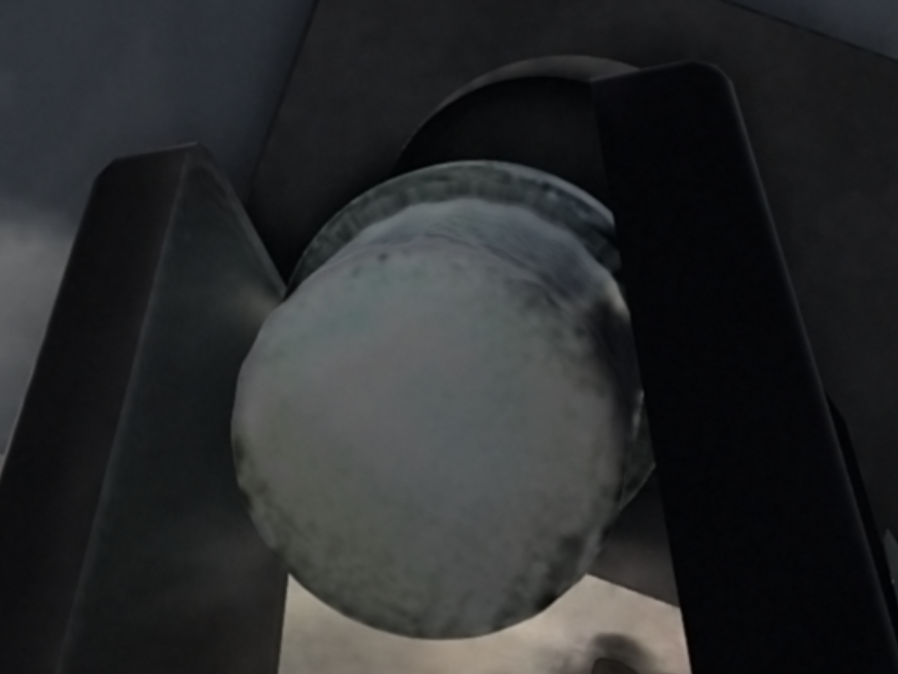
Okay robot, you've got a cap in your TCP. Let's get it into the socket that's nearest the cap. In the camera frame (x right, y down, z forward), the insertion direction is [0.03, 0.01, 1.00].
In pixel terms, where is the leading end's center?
(480, 345)
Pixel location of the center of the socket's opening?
(568, 248)
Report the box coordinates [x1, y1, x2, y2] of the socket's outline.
[376, 56, 762, 440]
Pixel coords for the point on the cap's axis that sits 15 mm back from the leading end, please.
(449, 398)
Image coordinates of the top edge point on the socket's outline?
(568, 55)
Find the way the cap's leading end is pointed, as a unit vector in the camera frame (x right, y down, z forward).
[0.23, -0.06, 0.97]
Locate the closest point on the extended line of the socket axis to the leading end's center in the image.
(580, 252)
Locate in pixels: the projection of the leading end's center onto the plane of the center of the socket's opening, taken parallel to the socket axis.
(474, 336)
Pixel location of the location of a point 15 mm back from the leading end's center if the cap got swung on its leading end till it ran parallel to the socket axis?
(504, 380)
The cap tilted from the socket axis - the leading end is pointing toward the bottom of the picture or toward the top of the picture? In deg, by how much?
4° up
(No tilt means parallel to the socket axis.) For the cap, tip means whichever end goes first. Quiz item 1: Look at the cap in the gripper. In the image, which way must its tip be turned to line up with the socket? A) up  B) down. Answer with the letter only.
B
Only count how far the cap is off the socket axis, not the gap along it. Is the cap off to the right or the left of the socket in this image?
The left
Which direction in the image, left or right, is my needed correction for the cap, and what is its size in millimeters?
Right, 6.8 mm
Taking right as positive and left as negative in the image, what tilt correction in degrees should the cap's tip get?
-12°
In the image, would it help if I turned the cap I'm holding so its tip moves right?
No
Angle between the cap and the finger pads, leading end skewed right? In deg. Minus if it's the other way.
-1
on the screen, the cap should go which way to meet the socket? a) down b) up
b
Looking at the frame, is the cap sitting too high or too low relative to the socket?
Too low
